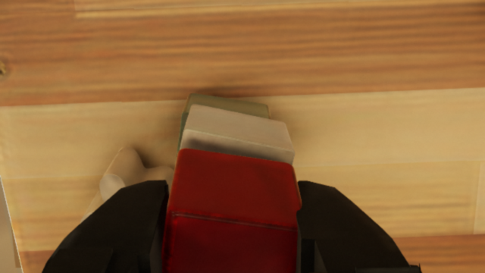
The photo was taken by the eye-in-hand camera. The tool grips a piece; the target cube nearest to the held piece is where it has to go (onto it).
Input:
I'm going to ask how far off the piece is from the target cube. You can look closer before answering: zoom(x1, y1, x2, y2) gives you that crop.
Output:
zoom(140, 23, 390, 273)
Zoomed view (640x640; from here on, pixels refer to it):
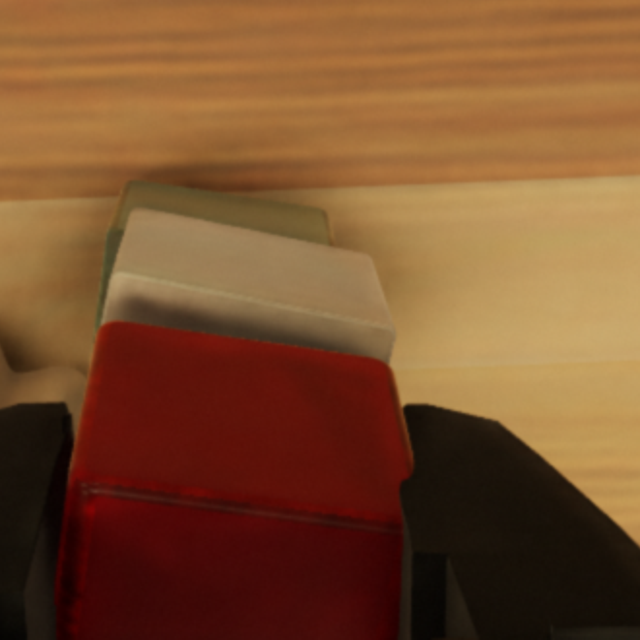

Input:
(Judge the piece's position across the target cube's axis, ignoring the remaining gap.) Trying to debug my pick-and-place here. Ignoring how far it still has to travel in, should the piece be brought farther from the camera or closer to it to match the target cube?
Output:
Closer

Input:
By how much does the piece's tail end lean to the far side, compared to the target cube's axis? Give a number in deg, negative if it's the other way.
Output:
8

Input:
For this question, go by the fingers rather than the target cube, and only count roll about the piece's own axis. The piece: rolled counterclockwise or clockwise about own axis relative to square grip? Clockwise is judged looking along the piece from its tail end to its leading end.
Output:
Clockwise

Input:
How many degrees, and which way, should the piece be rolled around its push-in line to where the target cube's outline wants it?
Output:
3° clockwise.

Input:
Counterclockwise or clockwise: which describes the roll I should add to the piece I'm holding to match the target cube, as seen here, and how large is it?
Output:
Clockwise, 3°.

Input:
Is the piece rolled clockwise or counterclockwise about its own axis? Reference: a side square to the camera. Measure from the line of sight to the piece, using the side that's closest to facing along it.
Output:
Clockwise
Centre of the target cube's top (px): (226, 429)
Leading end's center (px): (224, 463)
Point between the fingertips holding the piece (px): (231, 499)
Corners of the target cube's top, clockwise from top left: (108, 269), (401, 328), (336, 578), (59, 526)
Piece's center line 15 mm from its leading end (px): (222, 551)
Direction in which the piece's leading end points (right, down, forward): [-0.01, -0.43, 0.90]
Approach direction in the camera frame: [-0.01, -0.31, 0.95]
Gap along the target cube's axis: 4 mm
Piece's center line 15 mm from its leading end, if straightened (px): (222, 532)
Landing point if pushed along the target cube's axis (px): (225, 446)
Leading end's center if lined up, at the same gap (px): (226, 446)
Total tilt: 8 degrees
